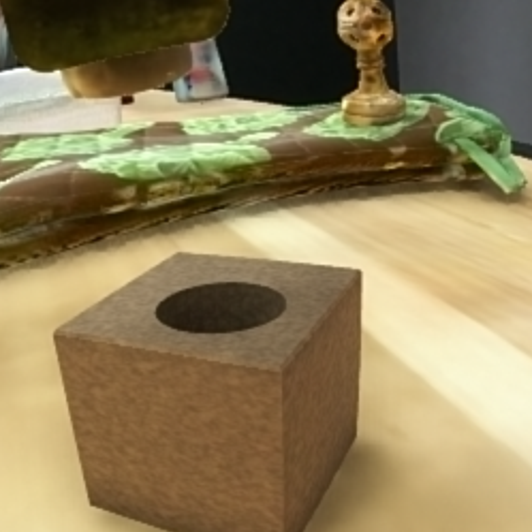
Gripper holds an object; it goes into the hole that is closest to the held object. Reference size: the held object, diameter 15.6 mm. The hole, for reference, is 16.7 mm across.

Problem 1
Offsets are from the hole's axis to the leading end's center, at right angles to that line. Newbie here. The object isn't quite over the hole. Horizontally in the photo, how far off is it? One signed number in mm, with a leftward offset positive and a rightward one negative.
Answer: +7.8 mm

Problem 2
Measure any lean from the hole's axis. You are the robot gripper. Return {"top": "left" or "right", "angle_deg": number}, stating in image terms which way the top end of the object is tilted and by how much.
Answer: {"top": "left", "angle_deg": 4}

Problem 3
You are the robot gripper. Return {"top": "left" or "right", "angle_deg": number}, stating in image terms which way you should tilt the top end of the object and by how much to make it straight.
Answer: {"top": "right", "angle_deg": 4}

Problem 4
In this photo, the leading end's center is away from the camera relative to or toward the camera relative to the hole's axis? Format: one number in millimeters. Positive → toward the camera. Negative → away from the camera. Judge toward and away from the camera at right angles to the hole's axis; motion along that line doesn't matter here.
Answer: -3.1

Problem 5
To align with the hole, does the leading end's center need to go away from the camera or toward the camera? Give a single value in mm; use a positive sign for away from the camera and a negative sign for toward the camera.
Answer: -3.1

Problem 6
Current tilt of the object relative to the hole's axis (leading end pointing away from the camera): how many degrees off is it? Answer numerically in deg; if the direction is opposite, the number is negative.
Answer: +13

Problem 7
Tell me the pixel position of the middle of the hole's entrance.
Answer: (220, 305)

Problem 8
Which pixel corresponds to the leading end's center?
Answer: (131, 84)

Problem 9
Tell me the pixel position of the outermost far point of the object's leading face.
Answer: (131, 69)

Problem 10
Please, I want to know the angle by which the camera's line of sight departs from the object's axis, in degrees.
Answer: 76 degrees

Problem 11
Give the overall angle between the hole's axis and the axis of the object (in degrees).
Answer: 13 degrees
